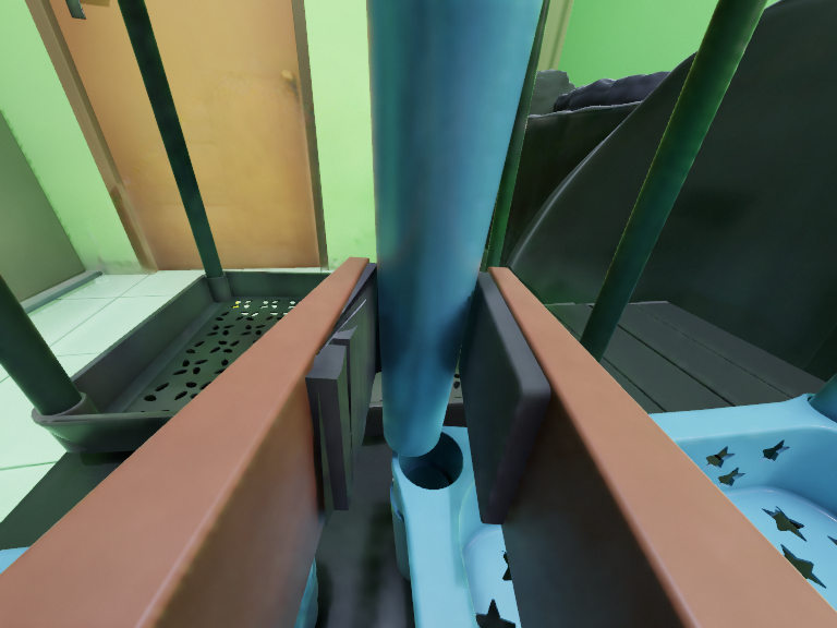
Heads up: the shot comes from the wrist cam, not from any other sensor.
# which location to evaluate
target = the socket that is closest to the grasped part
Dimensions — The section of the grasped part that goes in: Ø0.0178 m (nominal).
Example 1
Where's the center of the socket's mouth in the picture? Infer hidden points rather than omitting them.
[430, 455]
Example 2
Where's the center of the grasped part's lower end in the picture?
[411, 430]
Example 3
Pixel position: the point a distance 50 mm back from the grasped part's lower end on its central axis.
[424, 297]
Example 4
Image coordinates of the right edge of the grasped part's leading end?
[440, 434]
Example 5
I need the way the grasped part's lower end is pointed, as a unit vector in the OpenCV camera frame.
[-0.07, 0.79, 0.60]
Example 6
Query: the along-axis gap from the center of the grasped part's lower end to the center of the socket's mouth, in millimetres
3.3 mm
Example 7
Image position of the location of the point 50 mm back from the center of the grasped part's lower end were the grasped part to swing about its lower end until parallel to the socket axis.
[424, 283]
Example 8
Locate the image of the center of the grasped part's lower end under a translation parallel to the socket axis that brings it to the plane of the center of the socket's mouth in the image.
[411, 437]
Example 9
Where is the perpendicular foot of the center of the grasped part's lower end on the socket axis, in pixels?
[431, 449]
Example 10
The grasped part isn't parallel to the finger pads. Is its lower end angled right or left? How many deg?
0 degrees
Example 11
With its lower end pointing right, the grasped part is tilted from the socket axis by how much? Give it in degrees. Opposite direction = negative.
-1
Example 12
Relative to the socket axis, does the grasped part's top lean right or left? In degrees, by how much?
right, 1 degree
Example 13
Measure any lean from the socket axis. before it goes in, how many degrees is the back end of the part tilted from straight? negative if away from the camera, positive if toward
+7°
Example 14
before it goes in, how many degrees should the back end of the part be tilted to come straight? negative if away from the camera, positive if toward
-7°
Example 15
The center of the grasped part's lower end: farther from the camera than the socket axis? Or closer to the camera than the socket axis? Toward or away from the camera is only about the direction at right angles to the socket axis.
farther
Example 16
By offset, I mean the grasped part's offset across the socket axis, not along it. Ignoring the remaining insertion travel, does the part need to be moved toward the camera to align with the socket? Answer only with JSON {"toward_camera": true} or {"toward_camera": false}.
{"toward_camera": true}
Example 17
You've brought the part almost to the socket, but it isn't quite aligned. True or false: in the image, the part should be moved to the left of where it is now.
False
